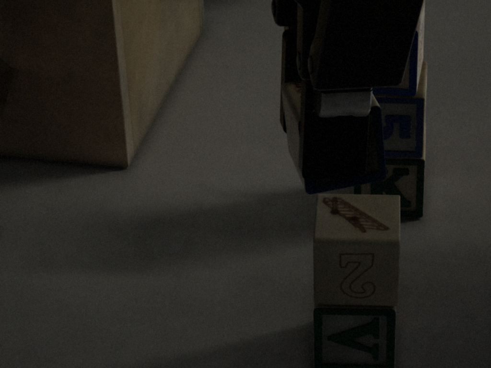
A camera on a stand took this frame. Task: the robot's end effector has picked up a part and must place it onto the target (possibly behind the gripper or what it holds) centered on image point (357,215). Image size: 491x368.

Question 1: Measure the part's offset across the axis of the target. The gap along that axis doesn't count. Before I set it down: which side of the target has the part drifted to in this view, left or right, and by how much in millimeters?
Left, 7.3 millimeters

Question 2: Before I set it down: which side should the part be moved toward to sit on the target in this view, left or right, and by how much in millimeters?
Right, 7.3 millimeters

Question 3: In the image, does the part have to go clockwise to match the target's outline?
Yes.

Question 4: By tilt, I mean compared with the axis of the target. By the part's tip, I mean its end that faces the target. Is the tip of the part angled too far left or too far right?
Too far right

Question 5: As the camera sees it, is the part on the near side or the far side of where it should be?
the near side

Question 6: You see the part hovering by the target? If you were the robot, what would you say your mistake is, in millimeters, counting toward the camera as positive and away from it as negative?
+1.7 mm

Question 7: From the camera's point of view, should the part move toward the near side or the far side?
Toward the far side.

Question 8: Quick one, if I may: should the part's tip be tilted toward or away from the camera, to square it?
Away

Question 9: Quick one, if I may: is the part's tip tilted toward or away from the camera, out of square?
Toward
